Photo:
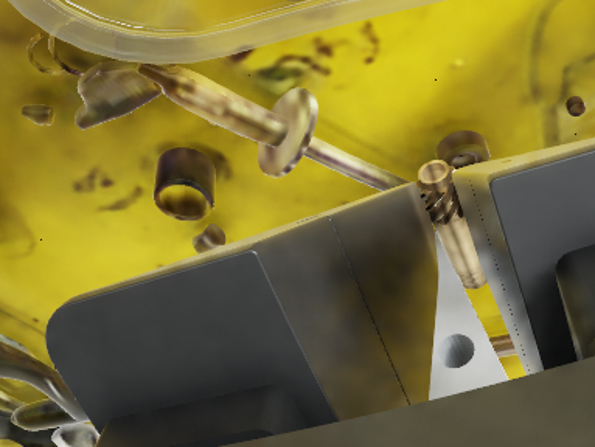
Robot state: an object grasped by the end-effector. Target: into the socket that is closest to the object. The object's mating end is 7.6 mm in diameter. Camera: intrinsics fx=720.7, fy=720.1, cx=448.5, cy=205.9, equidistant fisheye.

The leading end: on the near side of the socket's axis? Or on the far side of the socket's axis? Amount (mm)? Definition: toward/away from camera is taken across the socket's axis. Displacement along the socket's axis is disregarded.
8.7 mm to the far side

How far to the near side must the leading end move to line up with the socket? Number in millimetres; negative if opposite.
8.7

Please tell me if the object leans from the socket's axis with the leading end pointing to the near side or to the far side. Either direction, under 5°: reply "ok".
ok

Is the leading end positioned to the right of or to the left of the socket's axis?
right
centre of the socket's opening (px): (455, 351)
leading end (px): (474, 276)
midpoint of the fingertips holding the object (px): (448, 192)
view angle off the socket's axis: 30°
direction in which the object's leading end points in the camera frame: [0.25, 0.65, 0.71]
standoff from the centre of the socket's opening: 11.0 mm
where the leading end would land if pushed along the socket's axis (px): (484, 302)
